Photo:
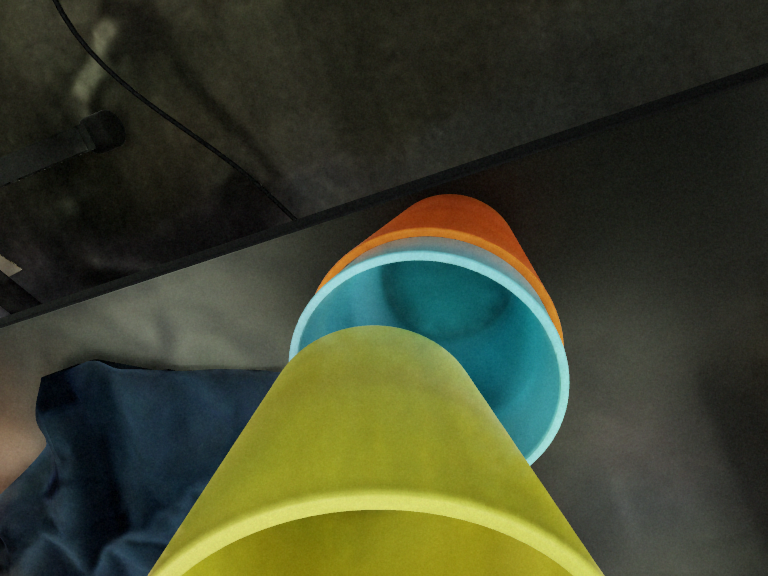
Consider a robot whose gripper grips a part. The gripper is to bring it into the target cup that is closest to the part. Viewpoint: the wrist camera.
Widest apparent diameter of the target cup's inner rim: 266 px
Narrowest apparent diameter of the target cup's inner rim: 227 px
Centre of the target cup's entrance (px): [423, 384]
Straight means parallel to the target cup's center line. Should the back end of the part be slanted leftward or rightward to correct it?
It should be slanted leftward.
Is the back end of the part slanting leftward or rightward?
It slants rightward.
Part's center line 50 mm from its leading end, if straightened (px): [327, 566]
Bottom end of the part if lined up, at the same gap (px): [417, 413]
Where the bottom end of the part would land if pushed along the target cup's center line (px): [383, 391]
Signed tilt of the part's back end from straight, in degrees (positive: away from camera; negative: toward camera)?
-6°
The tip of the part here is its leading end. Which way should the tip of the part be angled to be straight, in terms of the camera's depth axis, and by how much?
Toward the camera, 6°
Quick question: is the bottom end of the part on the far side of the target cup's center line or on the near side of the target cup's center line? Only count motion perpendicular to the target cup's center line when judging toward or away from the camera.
Far side
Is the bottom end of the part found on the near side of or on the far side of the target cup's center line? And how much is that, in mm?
Far side, 5.7 mm
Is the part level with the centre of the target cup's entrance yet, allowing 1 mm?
No
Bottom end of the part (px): [373, 420]
